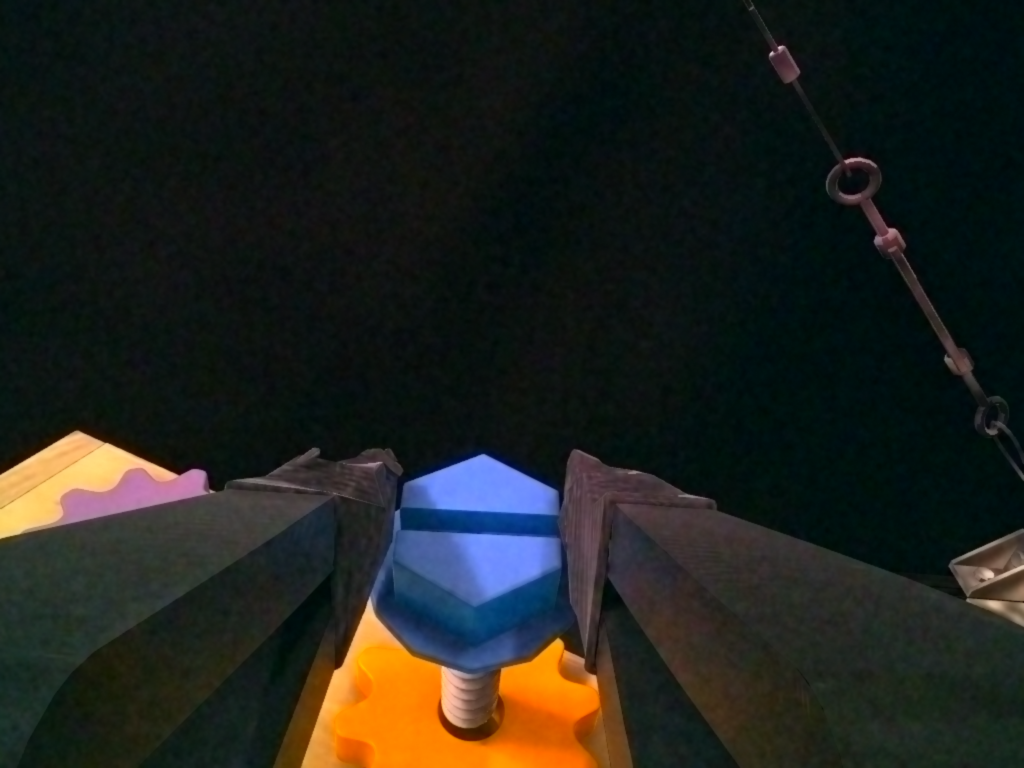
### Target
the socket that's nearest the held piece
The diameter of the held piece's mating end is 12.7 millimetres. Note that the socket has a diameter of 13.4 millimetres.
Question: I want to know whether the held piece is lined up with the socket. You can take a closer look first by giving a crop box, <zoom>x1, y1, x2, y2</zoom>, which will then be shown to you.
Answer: <zoom>300, 448, 620, 768</zoom>
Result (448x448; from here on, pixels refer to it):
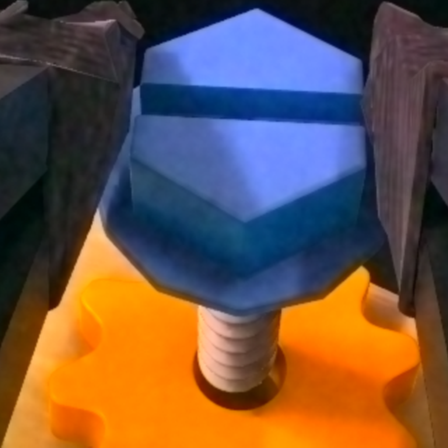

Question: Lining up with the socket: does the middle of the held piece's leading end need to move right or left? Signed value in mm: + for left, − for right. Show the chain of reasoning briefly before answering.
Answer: Bottom at (238,352), socket at (240,365)
Gap along the axis ≈ 3.7 mm
Pushed straight in, it lands at (236,367)
Its miss has a component of 3.6 px left
Scale that way ≈ 6.89 px/mm
Offset = 3.6 / 6.89 = 0.5 mm
So: -0.5

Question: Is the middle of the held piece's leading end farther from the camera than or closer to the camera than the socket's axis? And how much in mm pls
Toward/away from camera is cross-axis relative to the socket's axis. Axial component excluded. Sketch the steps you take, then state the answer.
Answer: Bottom at (238,352), socket at (240,365)
Gap along the axis ≈ 3.7 mm
Pushed straight in, it lands at (236,367)
Its miss has a component of 2.4 px closer to the camera
Scale that way ≈ 6.27 px/mm
Offset = 2.4 / 6.27 = 0.4 mm
So: 0.4 mm closer

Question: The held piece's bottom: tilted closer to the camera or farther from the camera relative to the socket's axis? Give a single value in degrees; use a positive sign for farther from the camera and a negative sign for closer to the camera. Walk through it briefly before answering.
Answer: If it were straight, the held piece would be seen about 34° from end-on
It's seen about 24° from end-on
Its top leans 34 - 24 = 10° closer to the camera, so its bottom points farther from the camera
So: 10

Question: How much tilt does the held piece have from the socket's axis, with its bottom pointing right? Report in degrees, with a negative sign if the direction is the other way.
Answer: 1

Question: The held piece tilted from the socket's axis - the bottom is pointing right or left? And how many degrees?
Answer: 1° right
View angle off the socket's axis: 33°
